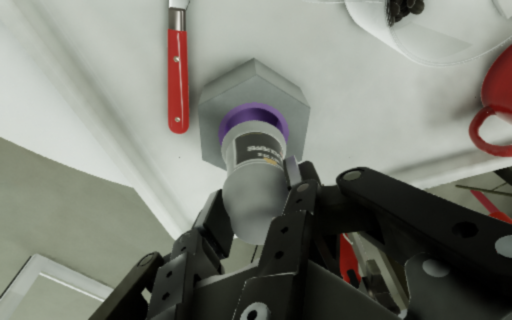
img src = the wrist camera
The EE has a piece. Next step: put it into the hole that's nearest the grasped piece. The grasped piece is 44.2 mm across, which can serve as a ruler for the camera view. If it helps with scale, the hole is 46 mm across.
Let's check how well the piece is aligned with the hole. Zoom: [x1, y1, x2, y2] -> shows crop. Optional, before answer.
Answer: [120, 50, 360, 290]
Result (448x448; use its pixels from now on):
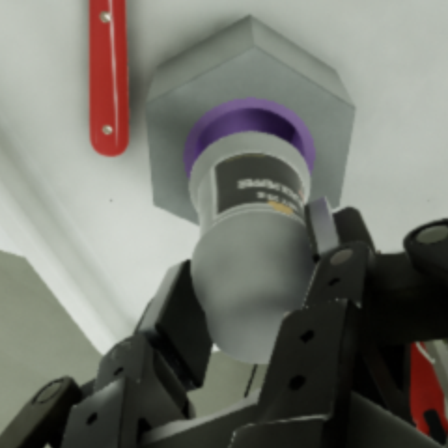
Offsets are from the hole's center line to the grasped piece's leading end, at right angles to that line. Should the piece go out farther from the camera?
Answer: Yes
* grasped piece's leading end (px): x=249, y=184
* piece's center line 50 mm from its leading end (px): x=258, y=277
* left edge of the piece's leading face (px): x=190, y=189
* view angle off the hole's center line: 29.5°
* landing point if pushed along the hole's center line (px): x=247, y=153
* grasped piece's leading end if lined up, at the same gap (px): x=252, y=191
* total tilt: 0.5°
